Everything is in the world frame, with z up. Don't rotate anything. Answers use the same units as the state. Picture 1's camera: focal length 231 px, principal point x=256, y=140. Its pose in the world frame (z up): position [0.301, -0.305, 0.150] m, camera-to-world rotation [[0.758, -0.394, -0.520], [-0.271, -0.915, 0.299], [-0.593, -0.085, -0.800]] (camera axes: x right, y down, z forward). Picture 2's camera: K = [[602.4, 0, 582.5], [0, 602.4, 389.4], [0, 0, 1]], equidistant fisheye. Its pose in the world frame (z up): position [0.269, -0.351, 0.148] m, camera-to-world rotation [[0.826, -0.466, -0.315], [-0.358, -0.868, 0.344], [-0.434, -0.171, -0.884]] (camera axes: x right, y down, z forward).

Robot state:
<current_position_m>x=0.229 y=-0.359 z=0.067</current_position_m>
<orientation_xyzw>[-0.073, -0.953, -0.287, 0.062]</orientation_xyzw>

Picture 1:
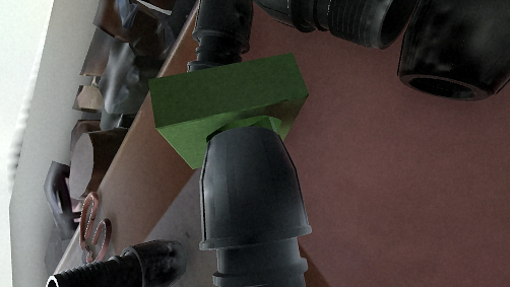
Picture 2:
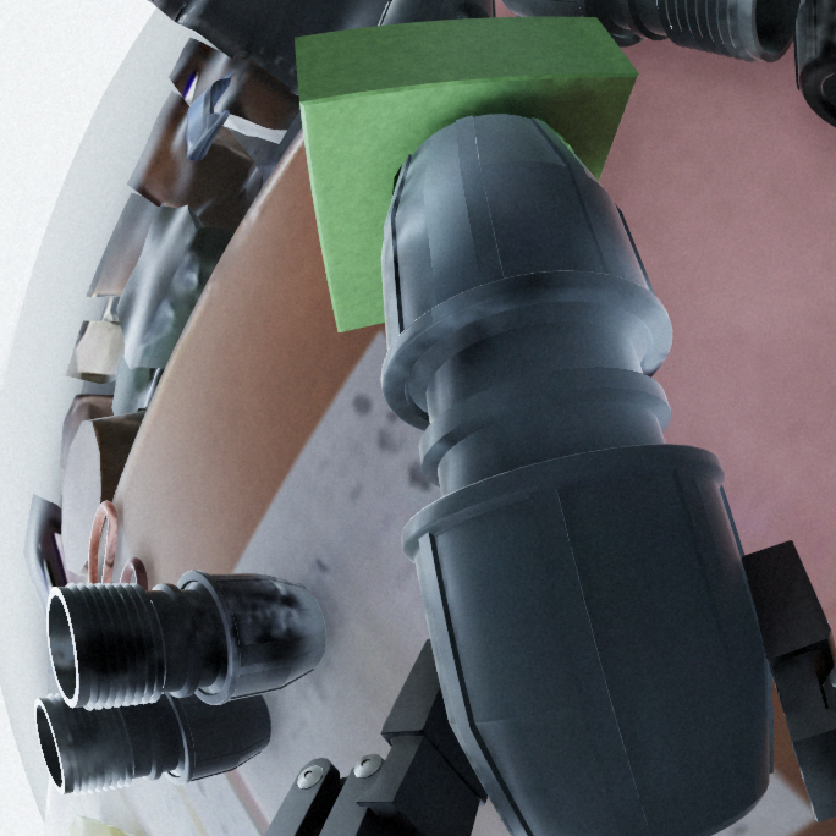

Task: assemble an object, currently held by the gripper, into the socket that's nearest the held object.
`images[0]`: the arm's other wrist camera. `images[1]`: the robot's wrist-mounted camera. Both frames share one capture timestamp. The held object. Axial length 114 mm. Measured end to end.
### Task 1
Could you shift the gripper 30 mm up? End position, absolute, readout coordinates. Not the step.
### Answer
x=0.229 y=-0.359 z=0.097
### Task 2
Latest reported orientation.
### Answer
[-0.073, -0.953, -0.287, 0.062]
